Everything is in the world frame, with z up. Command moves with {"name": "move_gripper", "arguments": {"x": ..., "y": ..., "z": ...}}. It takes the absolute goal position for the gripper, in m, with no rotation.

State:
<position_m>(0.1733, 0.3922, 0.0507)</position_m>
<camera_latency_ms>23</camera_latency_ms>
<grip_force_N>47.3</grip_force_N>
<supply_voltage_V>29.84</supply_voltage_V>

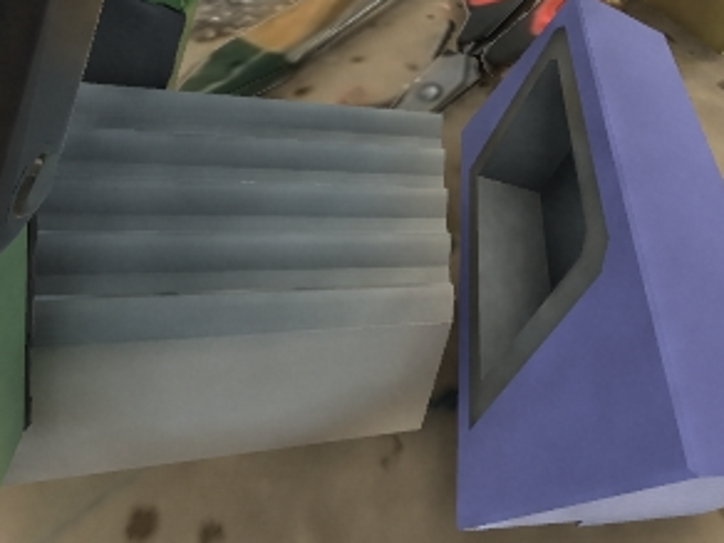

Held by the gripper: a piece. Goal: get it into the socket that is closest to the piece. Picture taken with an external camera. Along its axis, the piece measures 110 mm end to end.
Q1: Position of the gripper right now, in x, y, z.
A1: (0.1733, 0.3922, 0.0507)
